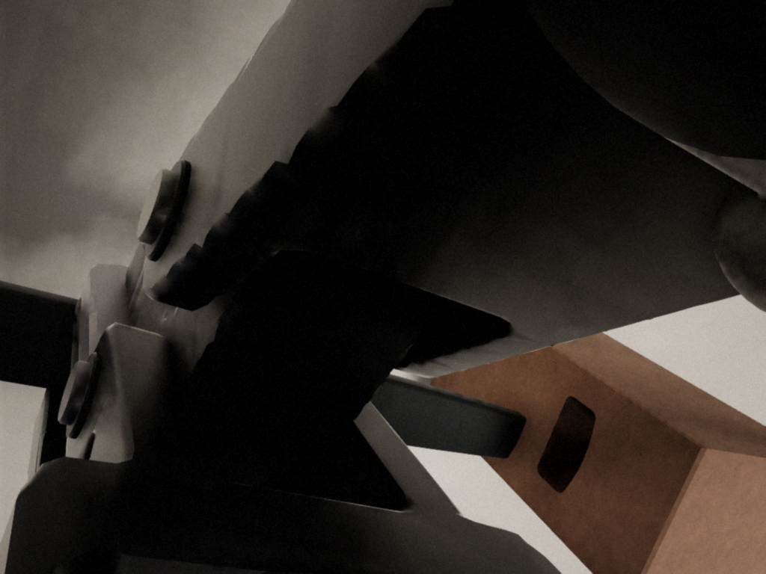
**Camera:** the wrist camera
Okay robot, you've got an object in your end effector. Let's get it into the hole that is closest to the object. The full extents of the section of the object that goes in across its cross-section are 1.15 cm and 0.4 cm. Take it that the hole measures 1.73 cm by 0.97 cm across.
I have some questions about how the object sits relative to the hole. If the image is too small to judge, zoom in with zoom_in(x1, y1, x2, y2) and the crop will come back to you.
zoom_in(370, 254, 690, 574)
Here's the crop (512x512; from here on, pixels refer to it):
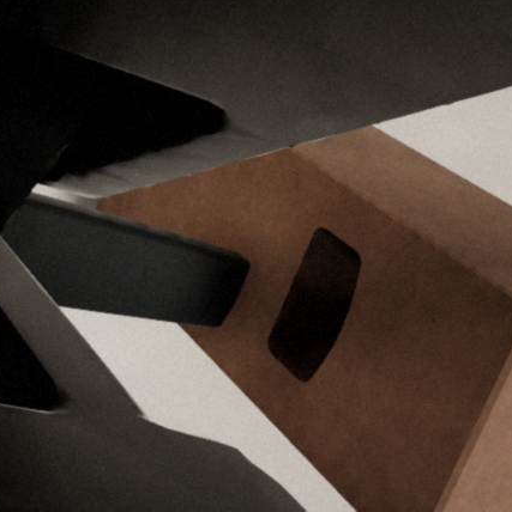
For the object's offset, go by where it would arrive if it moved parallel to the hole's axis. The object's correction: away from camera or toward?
Toward the camera.
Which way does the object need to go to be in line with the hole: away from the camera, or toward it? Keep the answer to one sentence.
It needs to go toward the camera.
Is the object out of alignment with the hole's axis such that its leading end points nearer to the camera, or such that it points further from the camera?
further
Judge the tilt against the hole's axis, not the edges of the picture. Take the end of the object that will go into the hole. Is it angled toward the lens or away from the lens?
Away from the lens
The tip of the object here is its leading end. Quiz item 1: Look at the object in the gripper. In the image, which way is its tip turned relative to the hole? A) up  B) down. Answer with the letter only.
B
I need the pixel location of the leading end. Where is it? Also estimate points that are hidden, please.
(234, 292)
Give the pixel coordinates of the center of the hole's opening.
(315, 306)
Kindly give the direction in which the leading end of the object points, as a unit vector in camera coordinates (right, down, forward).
[0.82, 0.26, 0.52]
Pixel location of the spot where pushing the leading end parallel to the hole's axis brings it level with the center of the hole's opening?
(261, 296)
